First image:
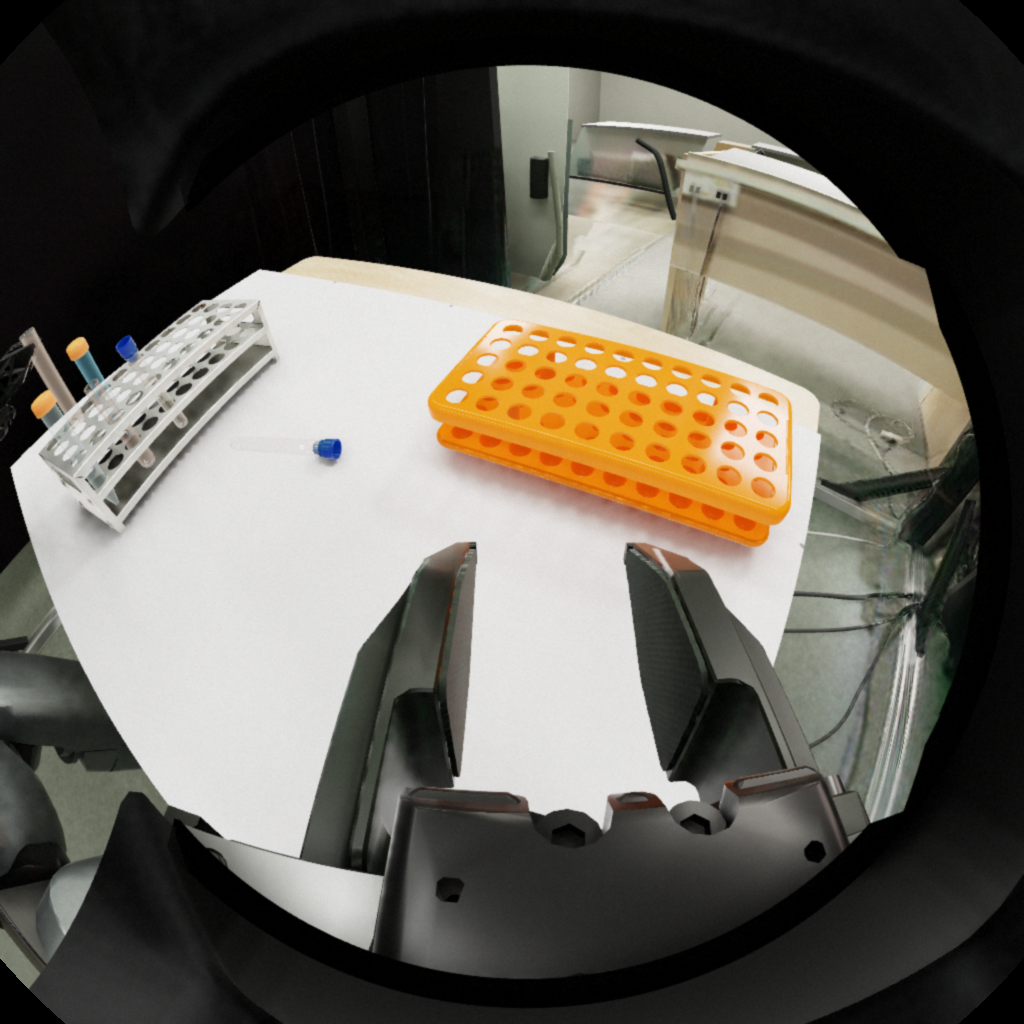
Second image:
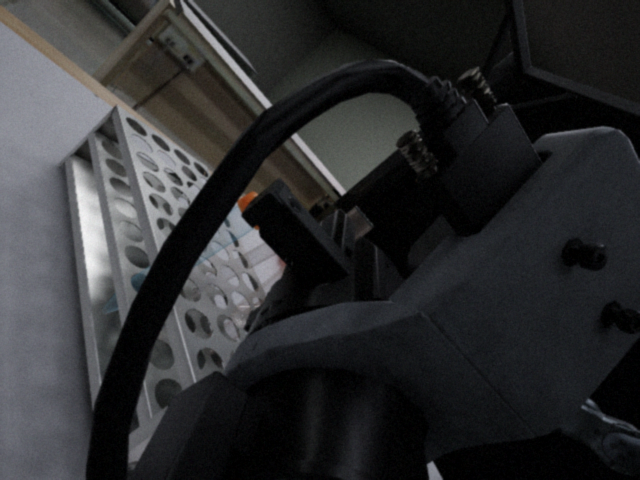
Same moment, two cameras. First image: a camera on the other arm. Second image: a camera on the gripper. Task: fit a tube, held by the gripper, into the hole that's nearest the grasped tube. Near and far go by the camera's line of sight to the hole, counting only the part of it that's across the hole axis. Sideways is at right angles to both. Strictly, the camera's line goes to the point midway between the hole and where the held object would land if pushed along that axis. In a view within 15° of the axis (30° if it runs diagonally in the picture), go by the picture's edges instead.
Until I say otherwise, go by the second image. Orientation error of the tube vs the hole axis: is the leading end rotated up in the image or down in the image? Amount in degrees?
Down, 2 degrees

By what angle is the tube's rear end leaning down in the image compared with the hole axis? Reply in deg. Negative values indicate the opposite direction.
-2

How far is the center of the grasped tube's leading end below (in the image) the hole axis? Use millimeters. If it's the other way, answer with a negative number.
0

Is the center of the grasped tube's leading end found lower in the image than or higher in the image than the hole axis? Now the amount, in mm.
0 mm

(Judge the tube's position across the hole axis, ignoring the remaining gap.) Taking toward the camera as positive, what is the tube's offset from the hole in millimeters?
-5 mm

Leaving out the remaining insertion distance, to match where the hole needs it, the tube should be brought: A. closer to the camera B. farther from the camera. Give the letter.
A

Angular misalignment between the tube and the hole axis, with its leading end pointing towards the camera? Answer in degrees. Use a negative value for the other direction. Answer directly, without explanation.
1
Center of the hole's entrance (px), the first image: (78, 428)
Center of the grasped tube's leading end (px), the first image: (80, 424)
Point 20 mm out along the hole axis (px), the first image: (66, 412)
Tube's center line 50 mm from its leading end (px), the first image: (53, 380)
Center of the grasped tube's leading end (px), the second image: (235, 322)
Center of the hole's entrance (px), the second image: (229, 328)
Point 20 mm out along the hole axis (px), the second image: (254, 309)
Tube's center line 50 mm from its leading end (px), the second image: (297, 271)
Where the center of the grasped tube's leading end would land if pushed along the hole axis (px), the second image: (232, 324)
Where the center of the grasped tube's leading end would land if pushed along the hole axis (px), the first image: (82, 426)

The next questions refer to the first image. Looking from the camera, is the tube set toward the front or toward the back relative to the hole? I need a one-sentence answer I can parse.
It is set toward the front.

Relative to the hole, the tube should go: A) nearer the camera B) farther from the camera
B
